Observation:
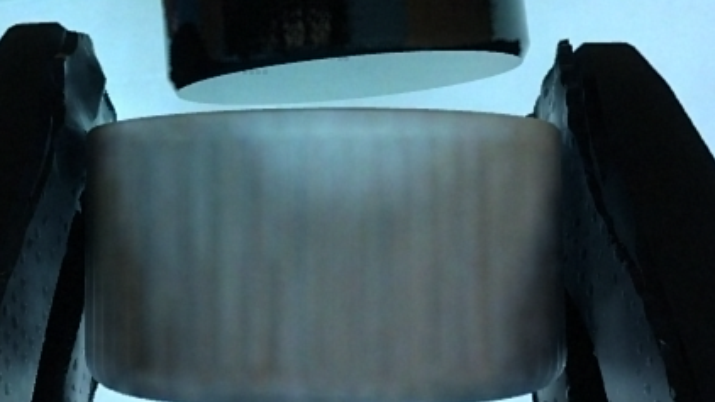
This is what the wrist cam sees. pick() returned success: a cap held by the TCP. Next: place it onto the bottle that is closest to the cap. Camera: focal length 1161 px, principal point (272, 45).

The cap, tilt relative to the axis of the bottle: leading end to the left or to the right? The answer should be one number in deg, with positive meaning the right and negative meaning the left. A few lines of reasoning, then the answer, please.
Leading end at (320, 133)
10 mm back along its center line: (322, 290)
If it were straight, that would be at (335, 289)
The difference has a component of 12.8 px to the left
At about 15.66 px/mm, that's 12.8 / 15.66 = 0.8 mm
Its back end leans asin(0.8 / 10) = 5° that way, so its leading end points to the right
Final answer: 5

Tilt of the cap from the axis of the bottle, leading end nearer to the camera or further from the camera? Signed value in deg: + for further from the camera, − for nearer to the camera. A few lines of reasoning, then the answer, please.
If it were straight, the cap would be seen about 85° from end-on
It's seen about 85° from end-on
Its back end leans 85 - 85 = 0°
Final answer: 0

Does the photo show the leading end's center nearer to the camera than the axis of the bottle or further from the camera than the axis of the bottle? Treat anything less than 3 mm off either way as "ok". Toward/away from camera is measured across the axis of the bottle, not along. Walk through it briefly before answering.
Leading end at (320, 133), bottle at (348, 81)
Gap along the axis ≈ 3.8 mm
Pushed straight on, it lands at (315, 76)
Its miss has a component of 8.2 px nearer to the camera
Scale that way ≈ 1.85 px/mm
Offset = 8.2 / 1.85 = 4.4 mm
Final answer: Nearer

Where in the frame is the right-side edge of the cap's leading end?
(556, 130)

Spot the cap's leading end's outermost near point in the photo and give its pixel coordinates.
(314, 106)

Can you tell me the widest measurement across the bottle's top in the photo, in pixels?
365 px

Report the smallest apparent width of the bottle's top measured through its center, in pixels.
45 px

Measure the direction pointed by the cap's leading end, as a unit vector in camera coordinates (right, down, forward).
[-0.01, -0.99, 0.17]

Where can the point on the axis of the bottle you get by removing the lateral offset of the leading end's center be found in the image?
(353, 135)
